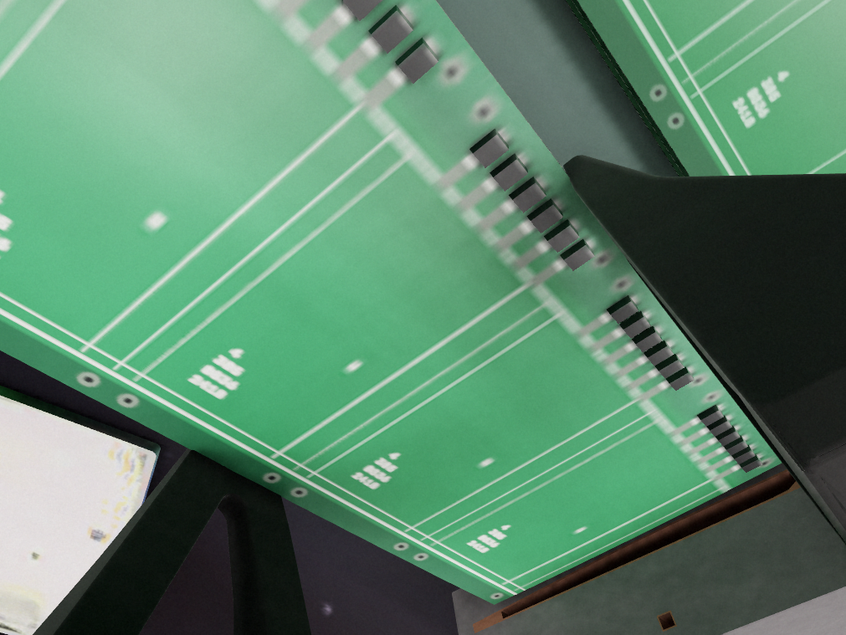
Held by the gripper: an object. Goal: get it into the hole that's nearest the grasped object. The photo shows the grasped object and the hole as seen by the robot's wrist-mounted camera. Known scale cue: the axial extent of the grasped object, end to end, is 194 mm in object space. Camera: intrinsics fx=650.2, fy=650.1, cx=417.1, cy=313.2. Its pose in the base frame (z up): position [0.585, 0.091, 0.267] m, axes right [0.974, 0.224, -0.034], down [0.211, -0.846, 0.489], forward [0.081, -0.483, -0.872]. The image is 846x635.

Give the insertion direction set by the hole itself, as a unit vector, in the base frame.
[0.77, -0.59, -0.26]
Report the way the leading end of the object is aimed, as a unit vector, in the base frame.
[0.77, -0.59, -0.24]
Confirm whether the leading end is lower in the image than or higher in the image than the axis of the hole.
Higher
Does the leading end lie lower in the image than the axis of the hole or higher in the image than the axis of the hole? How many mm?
Higher, 3 mm
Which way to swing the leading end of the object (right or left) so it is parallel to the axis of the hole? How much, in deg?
0 degrees
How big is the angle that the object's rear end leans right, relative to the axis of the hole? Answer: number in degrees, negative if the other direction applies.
0
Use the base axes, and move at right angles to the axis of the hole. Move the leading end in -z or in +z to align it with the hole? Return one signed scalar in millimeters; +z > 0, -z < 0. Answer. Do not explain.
3
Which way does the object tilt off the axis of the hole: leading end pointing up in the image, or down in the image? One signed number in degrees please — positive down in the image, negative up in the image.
1
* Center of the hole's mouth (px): (637, 549)
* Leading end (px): (626, 537)
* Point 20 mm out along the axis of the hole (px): (599, 520)
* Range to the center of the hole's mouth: 17.6 cm
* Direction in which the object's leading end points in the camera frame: [0.63, 0.54, 0.56]
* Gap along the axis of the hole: 2 mm
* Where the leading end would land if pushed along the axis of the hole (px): (630, 540)
